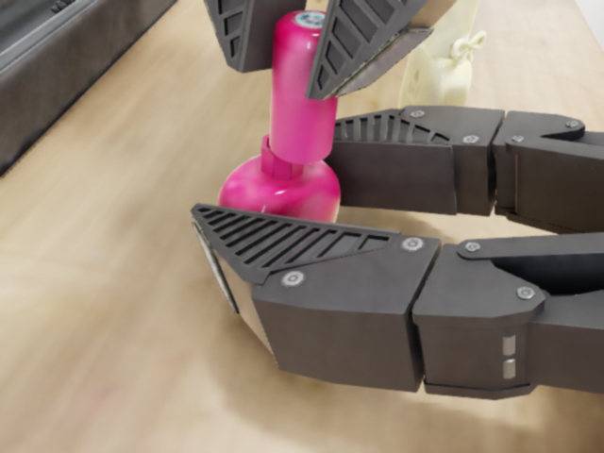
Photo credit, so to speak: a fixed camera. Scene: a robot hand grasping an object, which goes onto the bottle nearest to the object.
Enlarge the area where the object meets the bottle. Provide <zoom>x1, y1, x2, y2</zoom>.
<zoom>200, 0, 470, 270</zoom>
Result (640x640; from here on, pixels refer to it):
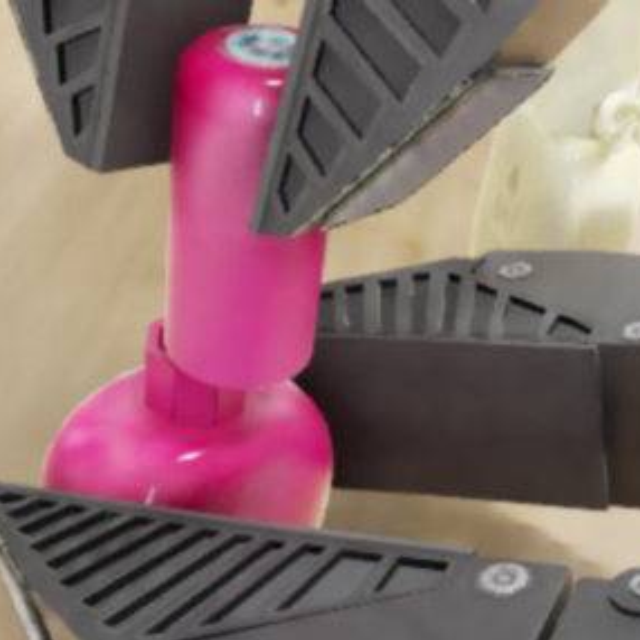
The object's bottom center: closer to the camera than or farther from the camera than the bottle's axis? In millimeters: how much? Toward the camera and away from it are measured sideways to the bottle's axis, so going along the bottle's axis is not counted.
3.2 mm closer
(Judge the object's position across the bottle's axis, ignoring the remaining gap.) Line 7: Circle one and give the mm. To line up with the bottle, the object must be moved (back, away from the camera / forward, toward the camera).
Back, away from the camera, 3.2 mm
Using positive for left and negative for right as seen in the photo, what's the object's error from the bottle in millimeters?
-4.8 mm
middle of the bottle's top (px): (198,339)
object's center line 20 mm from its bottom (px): (250,196)
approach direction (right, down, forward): [-0.07, 0.72, 0.69]
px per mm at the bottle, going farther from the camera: 4.6
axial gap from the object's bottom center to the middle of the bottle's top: 1.6 mm
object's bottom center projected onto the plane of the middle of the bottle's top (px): (237,357)
